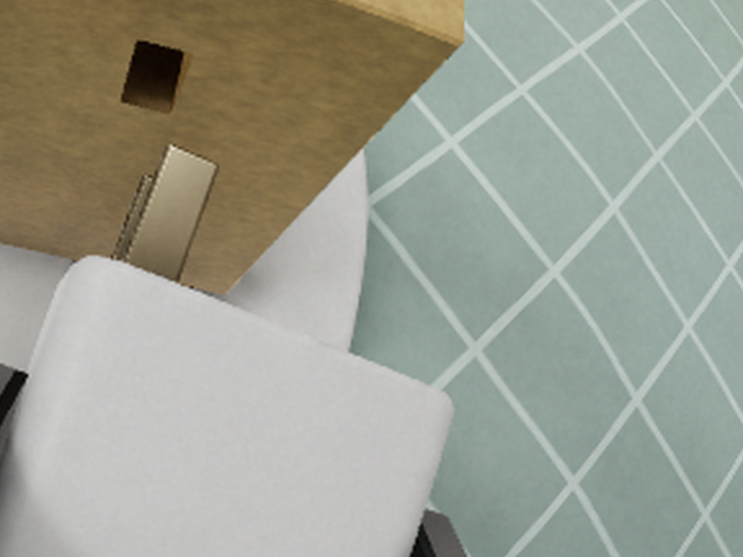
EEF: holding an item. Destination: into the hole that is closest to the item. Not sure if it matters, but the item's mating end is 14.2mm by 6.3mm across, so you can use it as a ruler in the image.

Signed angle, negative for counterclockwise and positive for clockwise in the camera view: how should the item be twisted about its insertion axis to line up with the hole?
-5°
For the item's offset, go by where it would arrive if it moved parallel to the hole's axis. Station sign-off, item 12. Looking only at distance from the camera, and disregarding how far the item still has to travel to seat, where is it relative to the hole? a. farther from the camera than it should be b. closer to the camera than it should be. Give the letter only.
b
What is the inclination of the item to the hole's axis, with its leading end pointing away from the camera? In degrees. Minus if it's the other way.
-8
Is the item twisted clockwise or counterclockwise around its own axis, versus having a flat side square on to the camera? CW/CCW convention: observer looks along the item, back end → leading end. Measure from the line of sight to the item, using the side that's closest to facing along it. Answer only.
Clockwise
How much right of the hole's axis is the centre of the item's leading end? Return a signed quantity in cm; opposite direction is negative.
+0.5
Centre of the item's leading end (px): x=179, y=169
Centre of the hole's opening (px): x=154, y=79
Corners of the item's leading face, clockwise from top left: x=168, y=141, x=221, y=163, x=187, y=194, x=142, y=175
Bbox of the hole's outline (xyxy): [119, 39, 194, 114]
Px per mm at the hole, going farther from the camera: 4.3
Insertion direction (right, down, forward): [0.16, -0.96, 0.24]
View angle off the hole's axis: 56°
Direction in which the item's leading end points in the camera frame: [0.32, -0.94, 0.12]
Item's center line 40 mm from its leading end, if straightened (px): x=112, y=515
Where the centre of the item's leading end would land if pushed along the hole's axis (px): x=197, y=80
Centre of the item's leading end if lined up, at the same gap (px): x=133, y=167
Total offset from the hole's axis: 0.6 cm
